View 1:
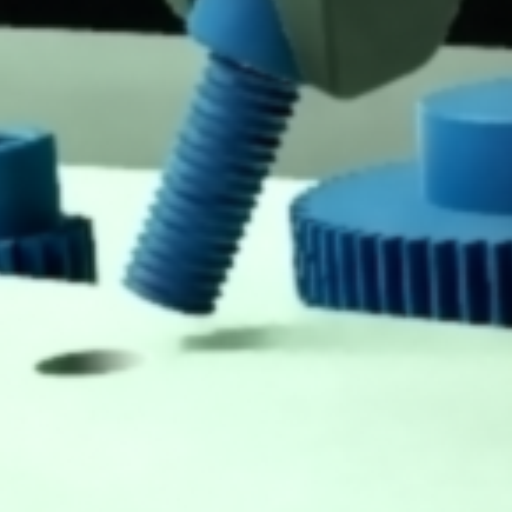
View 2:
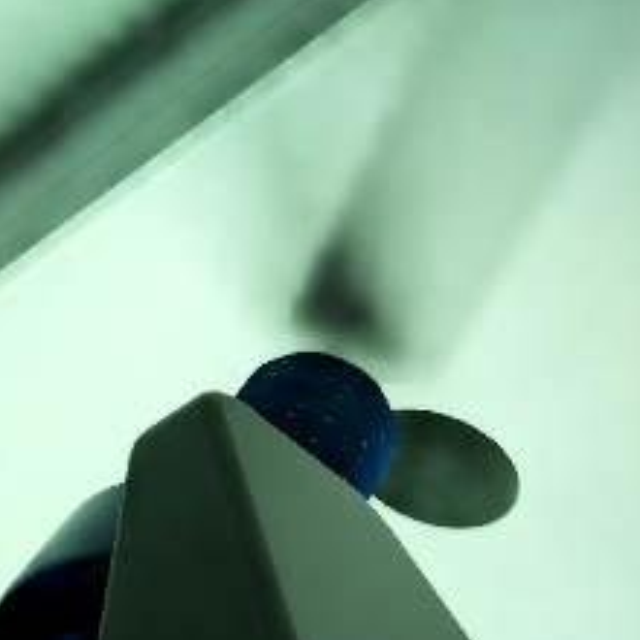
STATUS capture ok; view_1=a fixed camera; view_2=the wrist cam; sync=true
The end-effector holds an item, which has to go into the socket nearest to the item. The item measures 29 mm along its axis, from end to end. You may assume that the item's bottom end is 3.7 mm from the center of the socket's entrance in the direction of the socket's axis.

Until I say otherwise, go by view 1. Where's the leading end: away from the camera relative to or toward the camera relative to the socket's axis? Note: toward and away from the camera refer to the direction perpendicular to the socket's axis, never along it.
Away

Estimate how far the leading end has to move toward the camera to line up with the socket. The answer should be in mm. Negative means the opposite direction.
+4.7

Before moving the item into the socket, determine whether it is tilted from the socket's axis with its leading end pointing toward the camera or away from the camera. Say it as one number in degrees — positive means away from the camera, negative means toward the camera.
+3.0

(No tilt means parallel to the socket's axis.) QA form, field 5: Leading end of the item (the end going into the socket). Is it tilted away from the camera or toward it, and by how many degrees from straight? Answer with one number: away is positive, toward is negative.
3.0°

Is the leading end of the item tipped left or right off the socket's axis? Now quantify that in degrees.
Left, 25.3°

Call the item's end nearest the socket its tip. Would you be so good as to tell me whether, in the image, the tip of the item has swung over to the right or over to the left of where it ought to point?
It has swung 25.3° over to the left.

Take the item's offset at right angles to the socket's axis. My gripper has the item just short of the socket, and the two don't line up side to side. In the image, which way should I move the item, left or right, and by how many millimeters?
Left, 6.3 mm

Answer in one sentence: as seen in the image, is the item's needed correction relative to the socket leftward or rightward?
Its needed correction is leftward.
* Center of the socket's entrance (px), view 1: (92, 361)
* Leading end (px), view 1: (166, 296)
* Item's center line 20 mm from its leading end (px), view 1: (255, 64)
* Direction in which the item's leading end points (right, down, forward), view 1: [-0.35, 0.91, 0.23]
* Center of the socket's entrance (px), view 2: (432, 471)
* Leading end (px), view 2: (316, 425)
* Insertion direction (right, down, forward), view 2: [0.33, -0.71, 0.62]
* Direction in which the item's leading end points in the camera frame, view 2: [0.30, -0.36, 0.88]
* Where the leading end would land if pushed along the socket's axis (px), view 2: (338, 372)
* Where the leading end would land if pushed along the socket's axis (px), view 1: (170, 341)
